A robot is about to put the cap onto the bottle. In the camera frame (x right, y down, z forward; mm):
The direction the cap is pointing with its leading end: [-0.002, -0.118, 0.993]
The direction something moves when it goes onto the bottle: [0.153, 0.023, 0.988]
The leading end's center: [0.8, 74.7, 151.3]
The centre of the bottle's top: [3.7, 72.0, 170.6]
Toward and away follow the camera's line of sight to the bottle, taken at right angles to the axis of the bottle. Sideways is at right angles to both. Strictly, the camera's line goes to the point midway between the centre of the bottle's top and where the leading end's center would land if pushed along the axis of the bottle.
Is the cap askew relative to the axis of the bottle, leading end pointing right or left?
left
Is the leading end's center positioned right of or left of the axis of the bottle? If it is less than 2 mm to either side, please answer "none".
none
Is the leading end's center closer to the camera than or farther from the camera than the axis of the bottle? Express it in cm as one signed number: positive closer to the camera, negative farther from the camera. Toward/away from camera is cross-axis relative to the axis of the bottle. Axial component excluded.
-0.3
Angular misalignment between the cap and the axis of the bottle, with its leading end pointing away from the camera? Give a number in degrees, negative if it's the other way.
-5
